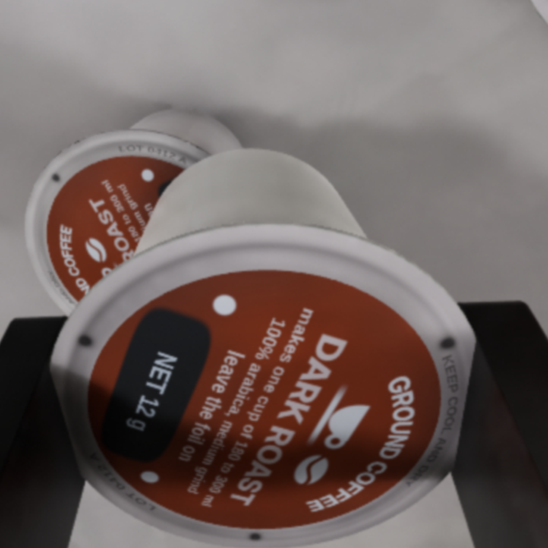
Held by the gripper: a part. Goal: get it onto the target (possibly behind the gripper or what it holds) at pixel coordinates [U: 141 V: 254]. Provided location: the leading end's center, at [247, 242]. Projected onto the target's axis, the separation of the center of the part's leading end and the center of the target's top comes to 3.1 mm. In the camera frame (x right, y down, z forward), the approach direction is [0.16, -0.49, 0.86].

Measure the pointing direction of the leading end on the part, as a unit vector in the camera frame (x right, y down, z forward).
[0.05, -0.50, 0.86]

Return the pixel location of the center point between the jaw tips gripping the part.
[258, 353]

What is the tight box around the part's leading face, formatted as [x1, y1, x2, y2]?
[148, 146, 348, 323]

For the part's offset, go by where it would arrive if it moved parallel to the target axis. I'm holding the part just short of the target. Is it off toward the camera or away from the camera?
It's off toward the camera.

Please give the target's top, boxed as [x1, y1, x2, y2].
[38, 150, 248, 341]

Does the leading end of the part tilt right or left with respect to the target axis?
left

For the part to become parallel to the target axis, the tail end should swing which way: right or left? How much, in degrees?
7° left

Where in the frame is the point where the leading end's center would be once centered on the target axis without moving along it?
[137, 262]

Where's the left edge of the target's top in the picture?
[39, 217]

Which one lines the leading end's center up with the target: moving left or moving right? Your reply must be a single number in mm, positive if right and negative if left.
-19

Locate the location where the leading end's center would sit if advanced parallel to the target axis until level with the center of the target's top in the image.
[248, 235]

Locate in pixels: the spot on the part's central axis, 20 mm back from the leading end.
[251, 302]

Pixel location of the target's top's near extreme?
[171, 156]
